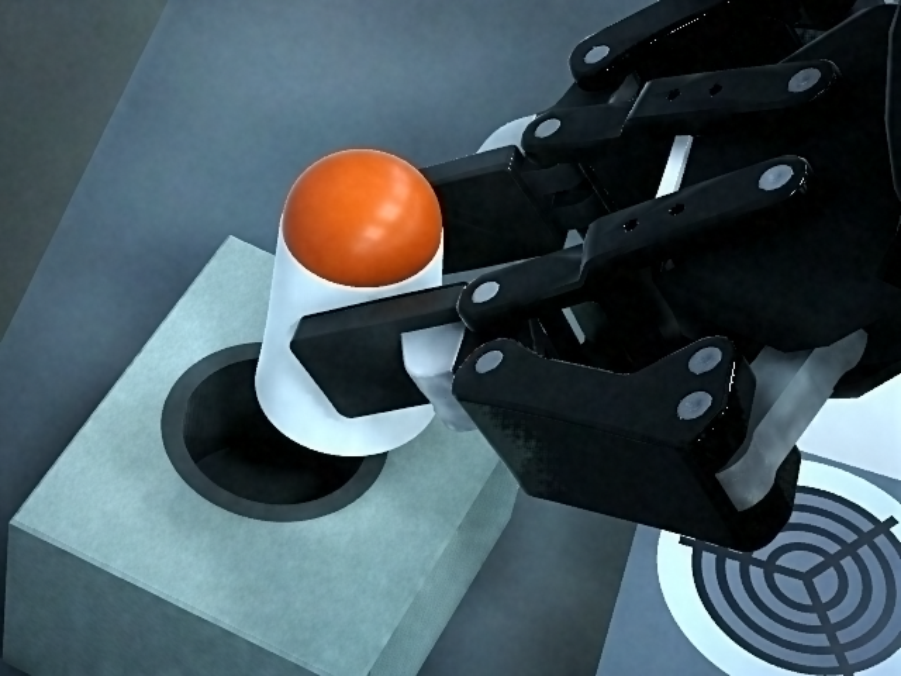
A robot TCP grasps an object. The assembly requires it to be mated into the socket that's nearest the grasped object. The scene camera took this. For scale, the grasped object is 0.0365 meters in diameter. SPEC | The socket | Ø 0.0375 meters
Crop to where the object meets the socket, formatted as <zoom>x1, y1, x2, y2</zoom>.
<zoom>0, 170, 480, 650</zoom>
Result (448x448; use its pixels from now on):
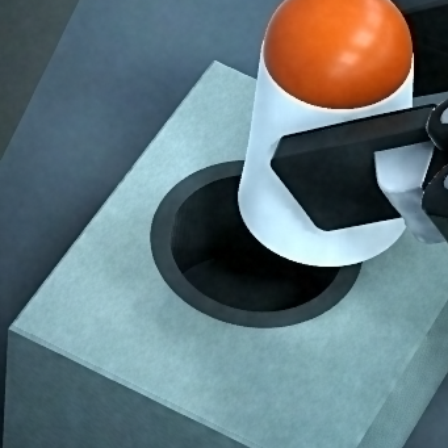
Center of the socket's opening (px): [257, 241]
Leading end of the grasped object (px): [325, 199]
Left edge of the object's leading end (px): [238, 187]
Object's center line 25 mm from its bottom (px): [332, 119]
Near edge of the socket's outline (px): [244, 310]
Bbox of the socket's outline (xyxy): [169, 175, 343, 311]
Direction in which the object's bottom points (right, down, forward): [-0.08, 0.66, 0.75]
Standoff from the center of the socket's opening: 17.3 mm
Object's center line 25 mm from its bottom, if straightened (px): [339, 121]
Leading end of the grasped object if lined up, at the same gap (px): [265, 190]
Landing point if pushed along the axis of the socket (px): [315, 249]

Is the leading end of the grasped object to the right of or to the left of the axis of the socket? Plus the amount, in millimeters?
12.6 mm right

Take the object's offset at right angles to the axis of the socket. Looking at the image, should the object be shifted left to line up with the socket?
Yes

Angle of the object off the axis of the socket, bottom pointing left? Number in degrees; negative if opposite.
-3.7

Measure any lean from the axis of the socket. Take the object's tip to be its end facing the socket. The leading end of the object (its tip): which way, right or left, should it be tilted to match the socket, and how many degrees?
Left, 3.7°
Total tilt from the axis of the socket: 3.7°
